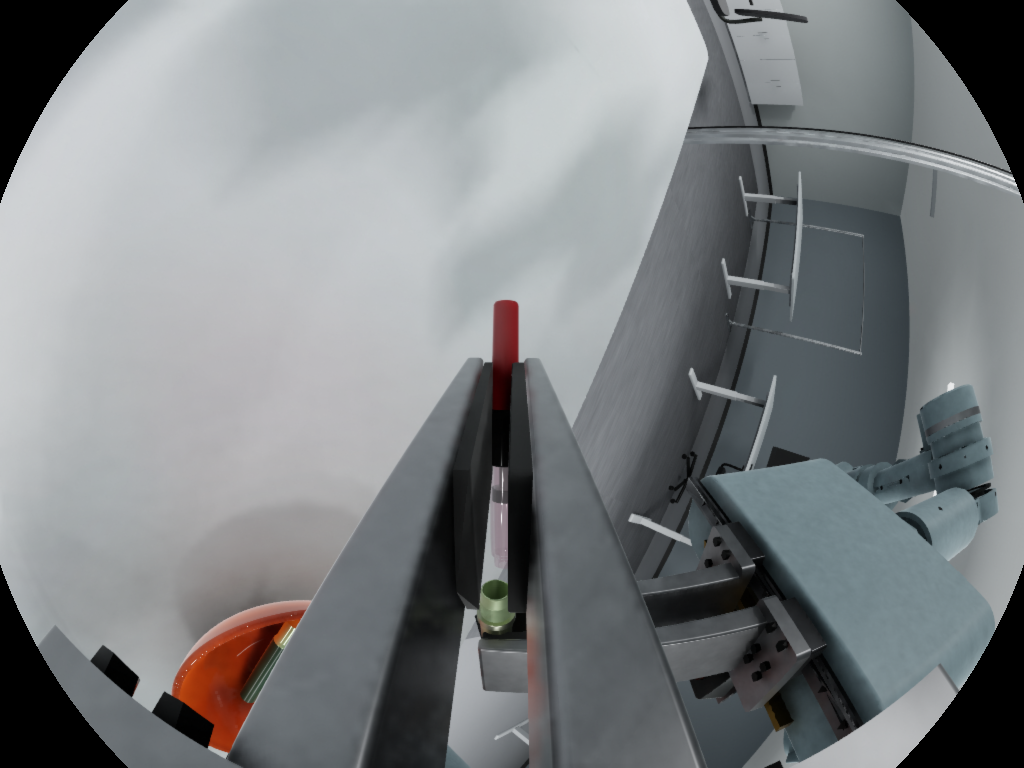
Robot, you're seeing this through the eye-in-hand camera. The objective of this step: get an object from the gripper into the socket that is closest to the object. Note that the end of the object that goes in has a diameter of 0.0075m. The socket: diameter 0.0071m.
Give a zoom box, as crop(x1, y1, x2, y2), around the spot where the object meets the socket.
crop(430, 460, 630, 660)
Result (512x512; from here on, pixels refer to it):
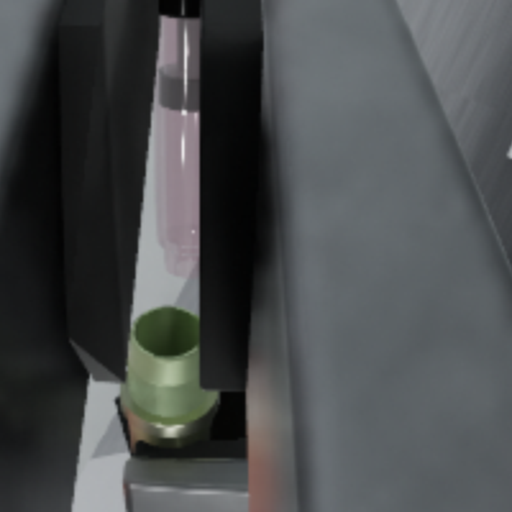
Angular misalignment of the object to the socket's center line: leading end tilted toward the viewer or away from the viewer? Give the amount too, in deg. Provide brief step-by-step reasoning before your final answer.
Leading end at [189, 266]
20 mm back along its center line: [190, 98]
If it were straight, that would be at [190, 124]
The difference has a component of 32.2 px away from the viewer
At about 5.81 px/mm, that's 32.2 / 5.81 = 5.5 mm
Its rear end leans asin(5.5 / 20) = 16° that way, so its leading end points toward the viewer
Answer: 16 degrees toward
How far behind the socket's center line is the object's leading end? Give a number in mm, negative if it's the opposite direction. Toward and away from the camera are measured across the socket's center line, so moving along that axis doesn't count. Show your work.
Leading end at [189, 266], socket at [168, 331]
Gap along the axis ≈ 3.5 mm
Pushed straight in, it lands at [189, 287]
Its miss has a component of 44.5 px away from the viewer
Scale that way ≈ 6.57 px/mm
Offset = 44.5 / 6.57 = 6.8 mm
Answer: +6.8
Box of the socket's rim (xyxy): [134, 307, 202, 356]
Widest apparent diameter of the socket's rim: 68 px
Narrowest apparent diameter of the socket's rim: 49 px
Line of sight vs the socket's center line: 41 degrees
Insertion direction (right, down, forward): [-0.02, 0.95, 0.31]
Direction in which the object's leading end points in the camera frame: [-0.01, 1.00, 0.03]
